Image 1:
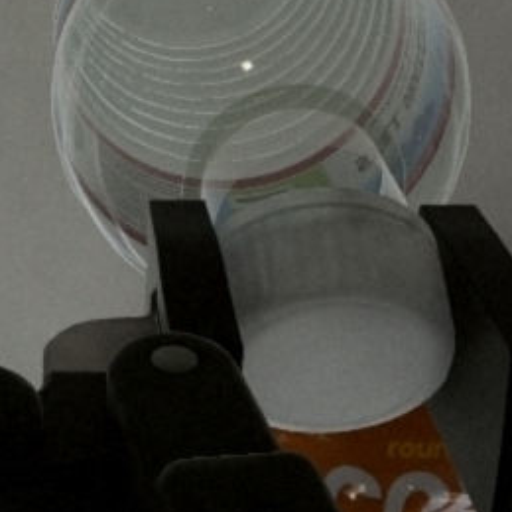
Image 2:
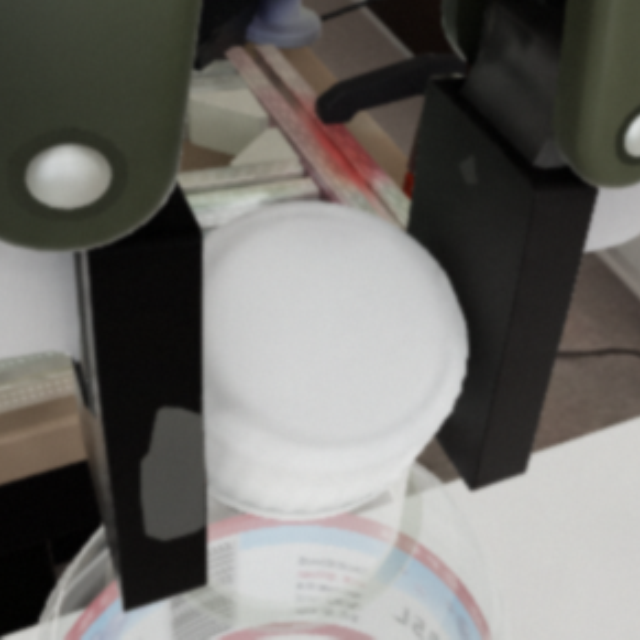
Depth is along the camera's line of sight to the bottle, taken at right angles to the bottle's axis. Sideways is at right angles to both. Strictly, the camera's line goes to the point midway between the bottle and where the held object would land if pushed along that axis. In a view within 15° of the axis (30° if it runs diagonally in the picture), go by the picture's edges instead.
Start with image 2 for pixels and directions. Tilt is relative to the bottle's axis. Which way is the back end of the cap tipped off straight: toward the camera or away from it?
The back end is tipped toward the camera.
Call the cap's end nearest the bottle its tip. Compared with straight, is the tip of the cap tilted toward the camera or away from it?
The tip is tilted 23° away from the camera.
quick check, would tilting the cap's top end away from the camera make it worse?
no
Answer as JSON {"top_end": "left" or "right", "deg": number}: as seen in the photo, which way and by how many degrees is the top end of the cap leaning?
{"top_end": "right", "deg": 8}
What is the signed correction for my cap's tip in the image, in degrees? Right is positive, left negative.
8°
